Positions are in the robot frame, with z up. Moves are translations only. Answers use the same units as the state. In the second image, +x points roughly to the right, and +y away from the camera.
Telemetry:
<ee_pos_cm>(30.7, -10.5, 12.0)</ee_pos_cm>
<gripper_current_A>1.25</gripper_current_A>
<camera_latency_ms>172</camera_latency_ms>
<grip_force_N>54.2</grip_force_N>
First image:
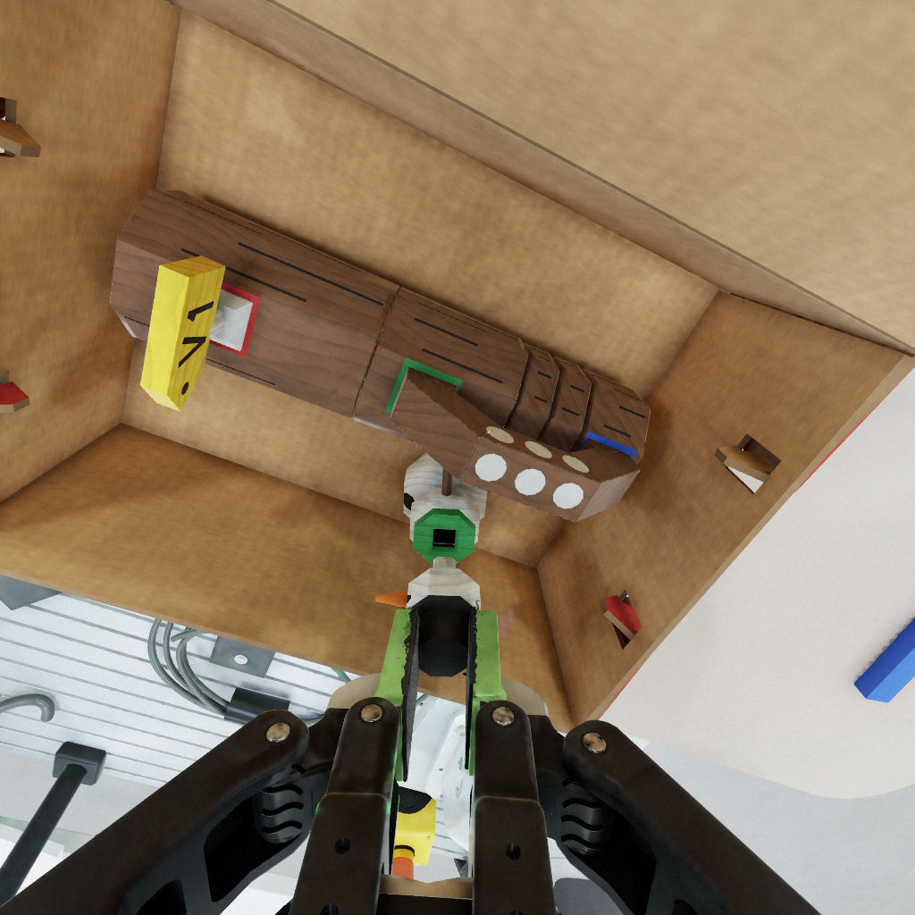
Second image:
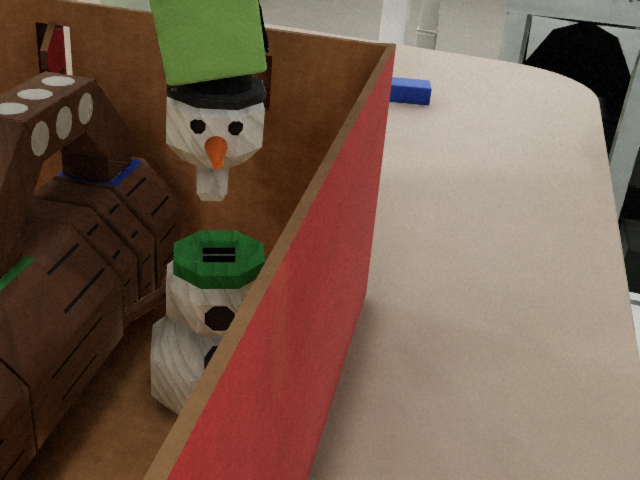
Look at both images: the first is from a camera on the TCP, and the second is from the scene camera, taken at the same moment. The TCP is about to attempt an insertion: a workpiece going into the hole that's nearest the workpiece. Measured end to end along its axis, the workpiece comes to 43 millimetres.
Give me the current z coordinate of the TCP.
12.0
